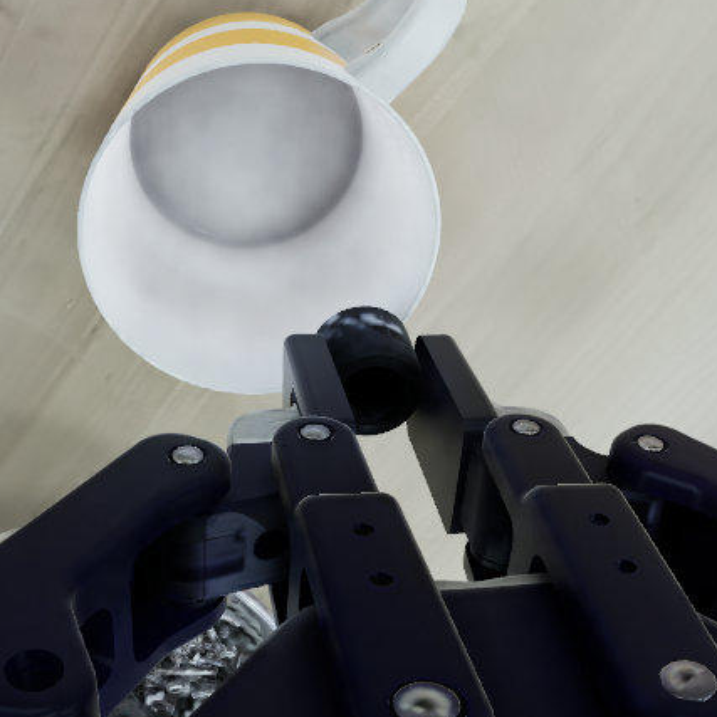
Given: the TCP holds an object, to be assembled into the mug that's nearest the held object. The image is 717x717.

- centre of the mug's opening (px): (260, 239)
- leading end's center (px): (360, 350)
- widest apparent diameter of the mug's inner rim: 352 px
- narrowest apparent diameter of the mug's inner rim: 323 px
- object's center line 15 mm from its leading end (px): (371, 391)
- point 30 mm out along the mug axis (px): (269, 310)
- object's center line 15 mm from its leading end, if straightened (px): (371, 390)
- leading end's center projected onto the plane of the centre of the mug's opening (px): (356, 336)
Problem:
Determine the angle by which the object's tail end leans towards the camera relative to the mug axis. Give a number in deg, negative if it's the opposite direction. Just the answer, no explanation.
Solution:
-1
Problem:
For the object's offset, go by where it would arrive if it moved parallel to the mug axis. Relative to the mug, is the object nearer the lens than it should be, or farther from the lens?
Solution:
Farther
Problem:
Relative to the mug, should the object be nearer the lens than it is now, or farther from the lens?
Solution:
Nearer
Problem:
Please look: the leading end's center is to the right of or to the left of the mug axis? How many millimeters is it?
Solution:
right, 15 mm
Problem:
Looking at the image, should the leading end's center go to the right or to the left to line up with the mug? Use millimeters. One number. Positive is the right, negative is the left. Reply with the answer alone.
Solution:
-15
